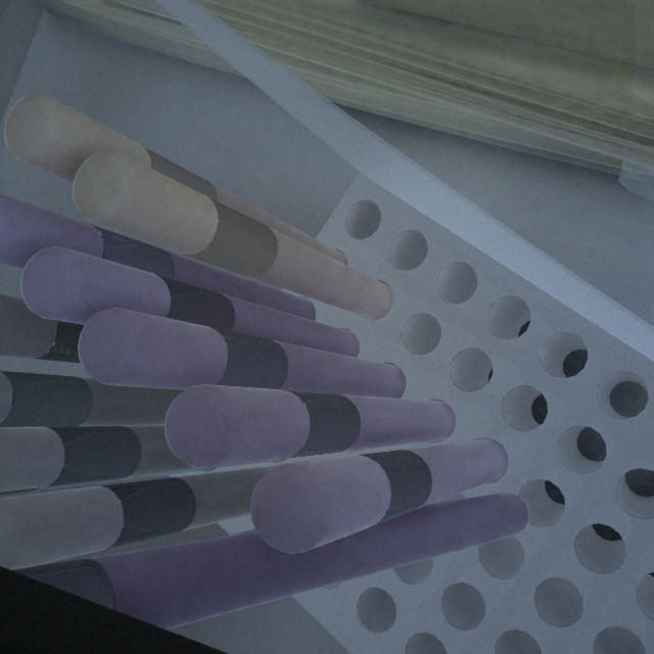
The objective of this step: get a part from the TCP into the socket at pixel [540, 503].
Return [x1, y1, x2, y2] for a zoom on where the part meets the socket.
[390, 420, 580, 610]
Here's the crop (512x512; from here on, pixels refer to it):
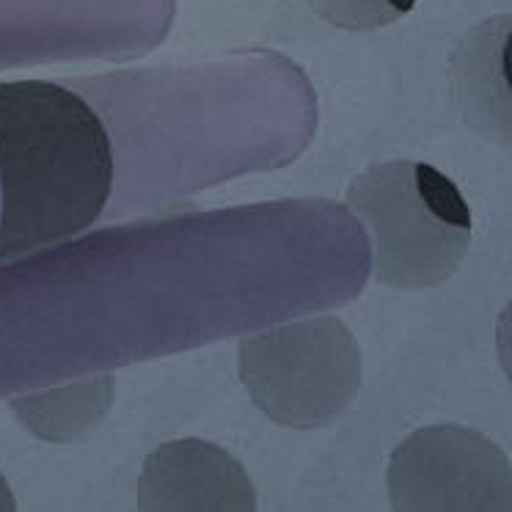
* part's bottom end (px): [325, 251]
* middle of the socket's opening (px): [404, 224]
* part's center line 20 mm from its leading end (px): [197, 278]
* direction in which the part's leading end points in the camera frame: [0.62, 0.10, 0.78]
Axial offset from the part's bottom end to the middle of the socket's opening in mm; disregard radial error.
Unclear when looking along the axis: roughly 0 to 8 mm. A side view would help.
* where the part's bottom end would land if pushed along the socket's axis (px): [333, 246]
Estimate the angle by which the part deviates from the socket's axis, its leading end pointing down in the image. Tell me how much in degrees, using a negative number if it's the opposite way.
0
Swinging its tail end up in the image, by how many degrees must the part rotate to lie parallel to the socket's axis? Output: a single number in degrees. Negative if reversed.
0
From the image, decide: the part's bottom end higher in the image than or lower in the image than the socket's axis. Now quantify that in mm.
1.9 mm lower
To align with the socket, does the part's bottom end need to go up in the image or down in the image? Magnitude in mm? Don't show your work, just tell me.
1.9 mm up
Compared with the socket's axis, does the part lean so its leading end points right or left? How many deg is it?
15° right
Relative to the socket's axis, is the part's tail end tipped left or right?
left
